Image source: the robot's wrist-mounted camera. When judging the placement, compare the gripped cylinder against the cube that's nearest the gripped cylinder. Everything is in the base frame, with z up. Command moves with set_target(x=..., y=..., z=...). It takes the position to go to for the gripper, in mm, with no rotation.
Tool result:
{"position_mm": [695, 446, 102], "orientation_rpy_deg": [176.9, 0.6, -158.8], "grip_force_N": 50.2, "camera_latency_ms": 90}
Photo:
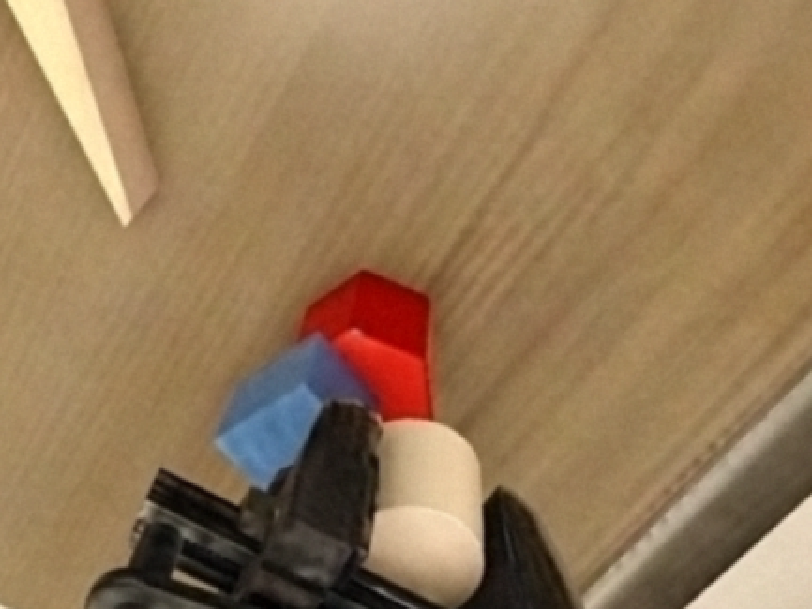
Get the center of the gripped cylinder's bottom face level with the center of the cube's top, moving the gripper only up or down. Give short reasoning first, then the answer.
Now at [695, 446, 102]
Move by [0, 0, -29]
x: 695 + 0 = 695
y: 446 + 0 = 446
z: 102 - 29 = 73
=> set_target(x=695, y=446, z=73)
